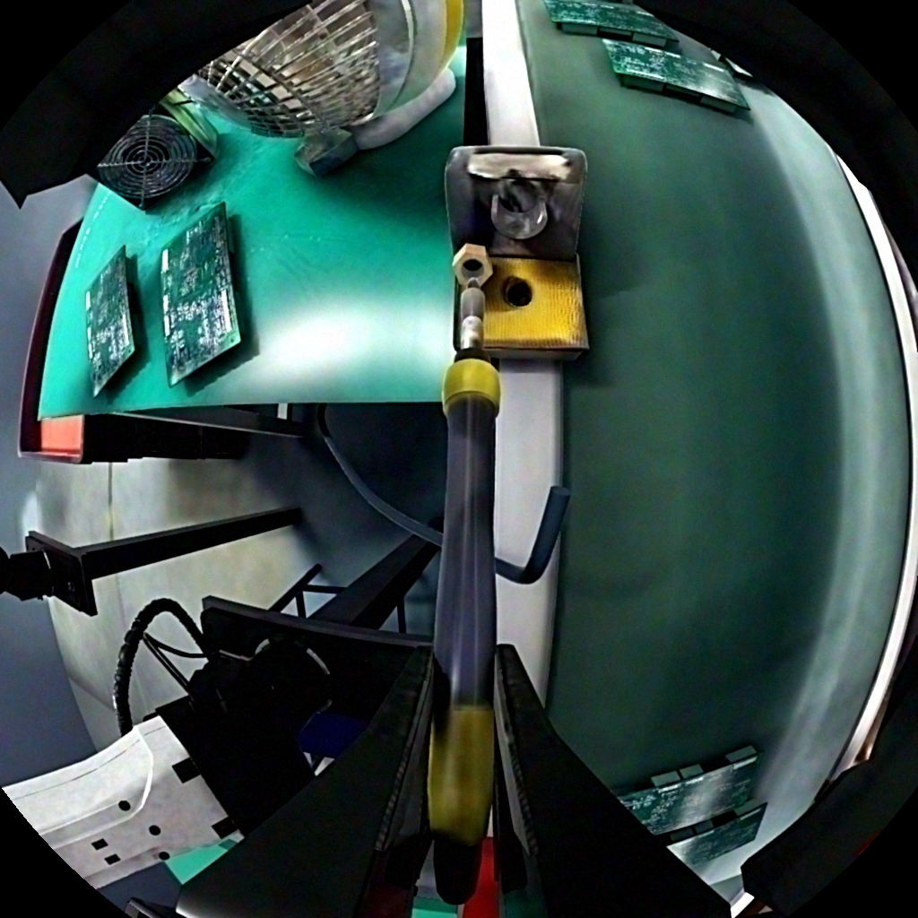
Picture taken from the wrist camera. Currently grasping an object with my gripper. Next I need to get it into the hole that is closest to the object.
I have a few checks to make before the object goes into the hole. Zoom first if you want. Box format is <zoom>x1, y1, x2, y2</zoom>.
<zoom>420, 220, 520, 320</zoom>
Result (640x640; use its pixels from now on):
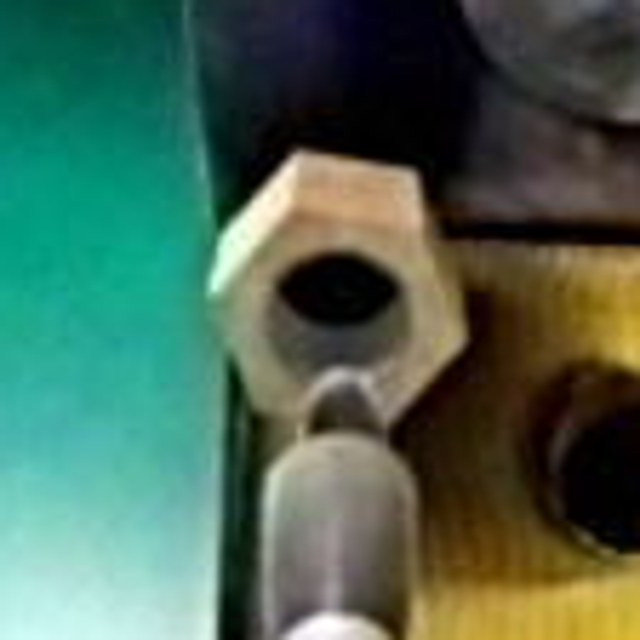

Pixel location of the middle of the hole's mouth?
[338, 320]

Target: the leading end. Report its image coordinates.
[342, 378]

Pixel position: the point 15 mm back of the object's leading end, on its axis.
[341, 483]

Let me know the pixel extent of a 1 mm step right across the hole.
11.7

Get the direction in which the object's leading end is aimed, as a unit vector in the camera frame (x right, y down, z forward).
[0.03, -0.84, 0.54]

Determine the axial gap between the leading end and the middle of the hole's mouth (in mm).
27

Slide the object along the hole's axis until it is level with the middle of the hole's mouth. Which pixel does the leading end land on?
[343, 292]

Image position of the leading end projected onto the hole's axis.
[336, 410]

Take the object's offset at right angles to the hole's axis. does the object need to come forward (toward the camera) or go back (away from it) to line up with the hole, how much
back, 3 mm

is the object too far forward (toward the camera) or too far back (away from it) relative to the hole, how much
too far forward, 3 mm

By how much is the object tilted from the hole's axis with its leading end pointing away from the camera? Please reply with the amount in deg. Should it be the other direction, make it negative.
-14

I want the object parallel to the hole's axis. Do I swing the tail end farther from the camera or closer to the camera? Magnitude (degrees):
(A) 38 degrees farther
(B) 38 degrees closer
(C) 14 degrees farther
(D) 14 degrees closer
D

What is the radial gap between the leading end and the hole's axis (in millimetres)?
3
